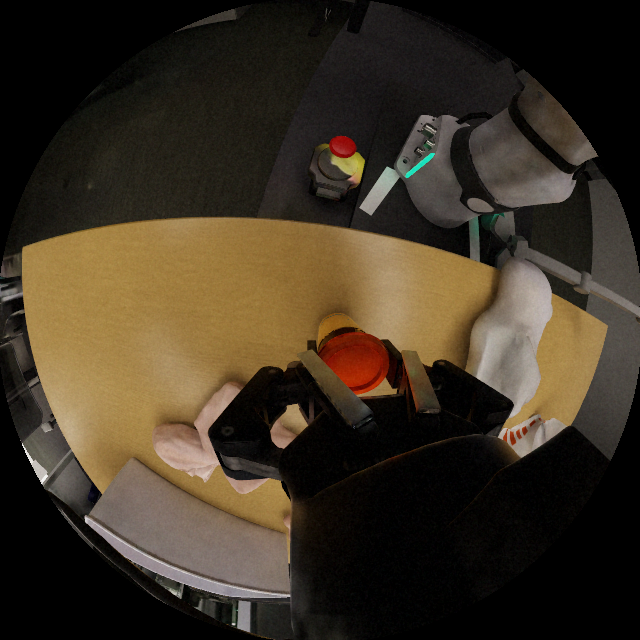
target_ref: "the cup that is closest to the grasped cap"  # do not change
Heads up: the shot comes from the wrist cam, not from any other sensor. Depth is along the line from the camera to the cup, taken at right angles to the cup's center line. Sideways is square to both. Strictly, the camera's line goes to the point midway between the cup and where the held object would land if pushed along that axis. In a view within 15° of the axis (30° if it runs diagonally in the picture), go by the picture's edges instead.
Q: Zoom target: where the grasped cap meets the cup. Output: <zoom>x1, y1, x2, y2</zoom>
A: <zoom>290, 280, 420, 410</zoom>
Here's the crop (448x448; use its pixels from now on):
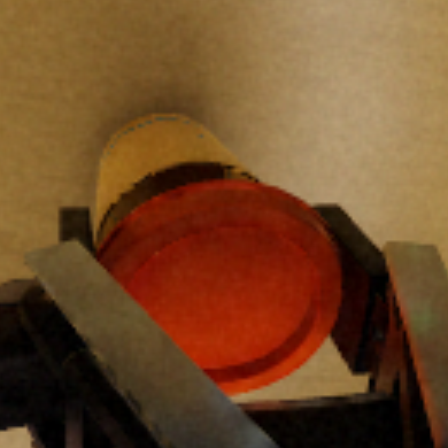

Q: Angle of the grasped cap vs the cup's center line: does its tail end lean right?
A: no

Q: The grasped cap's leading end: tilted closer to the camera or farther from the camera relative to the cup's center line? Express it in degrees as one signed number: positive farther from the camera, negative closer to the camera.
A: -10.6

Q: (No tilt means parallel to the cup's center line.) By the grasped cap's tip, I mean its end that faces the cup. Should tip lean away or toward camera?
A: away

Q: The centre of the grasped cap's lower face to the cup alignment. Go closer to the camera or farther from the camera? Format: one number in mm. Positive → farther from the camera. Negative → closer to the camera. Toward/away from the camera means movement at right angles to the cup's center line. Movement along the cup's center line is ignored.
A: 0

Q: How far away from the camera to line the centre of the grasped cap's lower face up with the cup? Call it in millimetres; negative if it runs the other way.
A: 0

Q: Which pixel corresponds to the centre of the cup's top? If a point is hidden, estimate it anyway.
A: (195, 254)

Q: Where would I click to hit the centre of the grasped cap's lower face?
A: (215, 289)

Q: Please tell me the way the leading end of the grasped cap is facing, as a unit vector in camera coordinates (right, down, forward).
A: [-0.08, -0.45, 0.89]

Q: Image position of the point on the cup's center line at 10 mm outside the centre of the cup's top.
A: (205, 272)

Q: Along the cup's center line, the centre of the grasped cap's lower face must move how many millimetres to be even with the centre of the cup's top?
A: 19 mm

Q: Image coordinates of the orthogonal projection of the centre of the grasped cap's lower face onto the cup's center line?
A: (215, 290)

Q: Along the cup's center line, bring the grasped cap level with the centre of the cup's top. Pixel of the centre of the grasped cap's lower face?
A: (195, 252)
